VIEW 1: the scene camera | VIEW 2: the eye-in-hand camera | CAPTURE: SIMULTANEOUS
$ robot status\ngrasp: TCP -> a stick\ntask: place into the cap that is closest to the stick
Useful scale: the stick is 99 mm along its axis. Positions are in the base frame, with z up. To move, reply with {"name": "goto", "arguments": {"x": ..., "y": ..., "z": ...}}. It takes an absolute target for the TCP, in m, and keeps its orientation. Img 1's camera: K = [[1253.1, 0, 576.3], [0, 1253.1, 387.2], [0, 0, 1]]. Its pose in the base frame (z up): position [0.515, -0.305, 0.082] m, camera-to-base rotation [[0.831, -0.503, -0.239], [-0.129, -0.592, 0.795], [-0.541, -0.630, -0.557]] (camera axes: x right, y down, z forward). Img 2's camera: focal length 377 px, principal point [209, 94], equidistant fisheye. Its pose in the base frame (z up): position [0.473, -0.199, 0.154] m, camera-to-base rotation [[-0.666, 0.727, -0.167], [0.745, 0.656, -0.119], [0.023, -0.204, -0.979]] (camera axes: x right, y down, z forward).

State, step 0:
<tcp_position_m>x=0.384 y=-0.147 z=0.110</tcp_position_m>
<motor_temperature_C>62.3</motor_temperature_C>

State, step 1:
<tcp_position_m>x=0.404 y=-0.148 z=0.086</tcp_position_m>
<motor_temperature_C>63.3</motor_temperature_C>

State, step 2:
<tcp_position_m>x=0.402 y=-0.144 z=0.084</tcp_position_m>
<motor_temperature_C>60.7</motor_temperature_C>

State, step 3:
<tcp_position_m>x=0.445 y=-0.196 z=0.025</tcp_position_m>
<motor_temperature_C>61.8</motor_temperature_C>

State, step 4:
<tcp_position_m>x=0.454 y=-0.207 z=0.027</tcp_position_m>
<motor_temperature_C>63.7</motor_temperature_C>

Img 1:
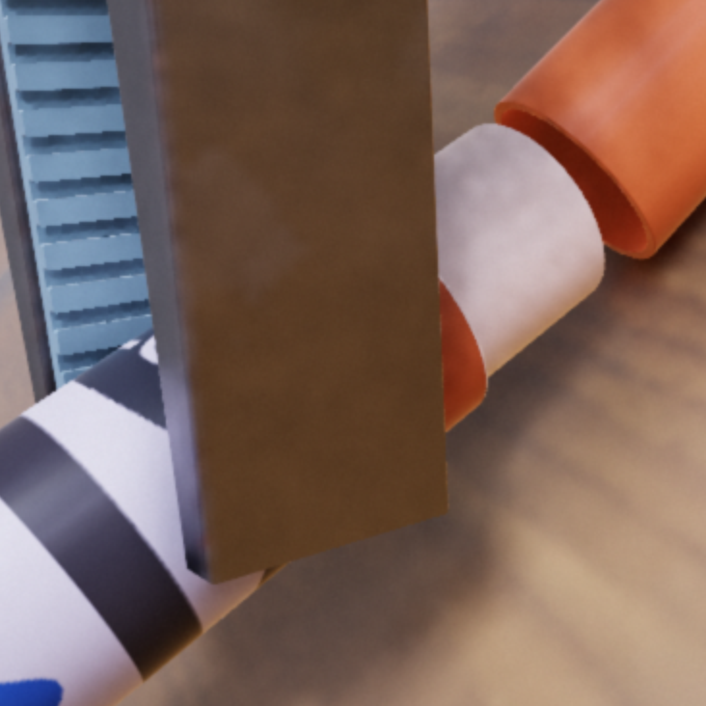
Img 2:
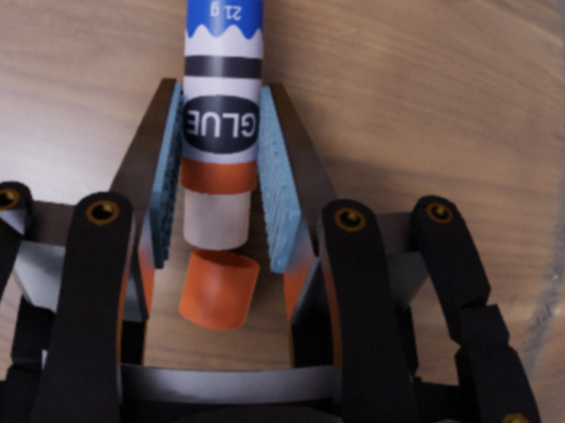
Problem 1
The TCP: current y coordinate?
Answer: -0.207 m
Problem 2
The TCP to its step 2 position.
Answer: {"name": "goto", "arguments": {"x": 0.402, "y": -0.144, "z": 0.084}}
